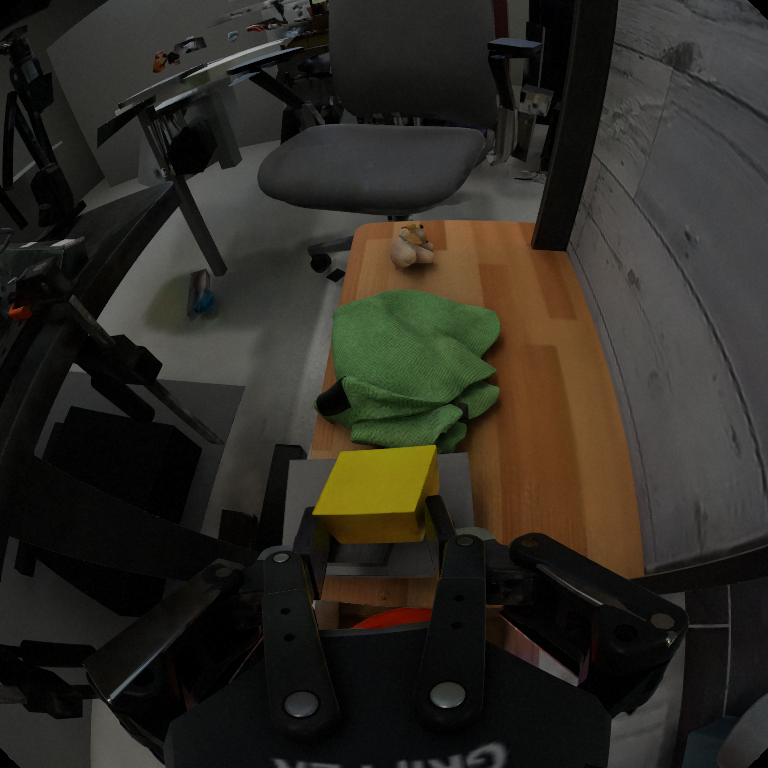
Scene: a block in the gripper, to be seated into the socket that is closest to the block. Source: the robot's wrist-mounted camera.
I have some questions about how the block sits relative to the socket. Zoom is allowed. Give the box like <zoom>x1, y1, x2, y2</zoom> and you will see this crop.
<zoom>240, 340, 550, 650</zoom>
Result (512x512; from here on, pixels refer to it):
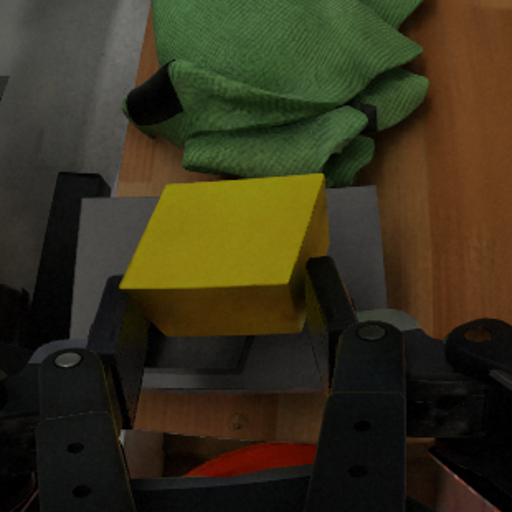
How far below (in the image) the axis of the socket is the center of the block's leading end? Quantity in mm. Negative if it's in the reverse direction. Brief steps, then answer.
Leading end at (248, 290), socket at (188, 324)
Gap along the axis ≈ 21.4 mm
Pushed straight in, it lands at (255, 303)
Its miss has a component of 20.8 px toward the top of the picture
Scale that way ≈ 3.0 px/mm
Offset = 20.8 / 3.0 = 6.9 mm
Answer: -6.9
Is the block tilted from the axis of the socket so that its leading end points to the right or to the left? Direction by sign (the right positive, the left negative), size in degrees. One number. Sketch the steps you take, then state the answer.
Leading end at (248, 290)
30 mm back along its center line: (229, 250)
If it were straight, that would be at (236, 266)
The difference has a component of 6.9 px to the left
At about 4.1 px/mm, that's 6.9 / 4.1 = 1.7 mm
Its tail end leans asin(1.7 / 30) = 3° that way, so its leading end points to the right
Answer: +3
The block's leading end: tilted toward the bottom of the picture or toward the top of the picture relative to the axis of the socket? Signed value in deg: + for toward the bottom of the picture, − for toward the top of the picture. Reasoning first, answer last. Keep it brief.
Leading end at (248, 290)
30 mm back along its center line: (229, 250)
If it were straight, that would be at (236, 266)
The difference has a component of 16.1 px toward the top of the picture
At about 3.94 px/mm, that's 16.1 / 3.94 = 4.1 mm
Its tail end leans asin(4.1 / 30) = 8° that way, so its leading end points toward the bottom of the picture
Answer: +8
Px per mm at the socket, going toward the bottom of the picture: 3.0
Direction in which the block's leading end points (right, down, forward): [0.17, 0.63, 0.75]
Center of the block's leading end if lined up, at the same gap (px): (174, 314)
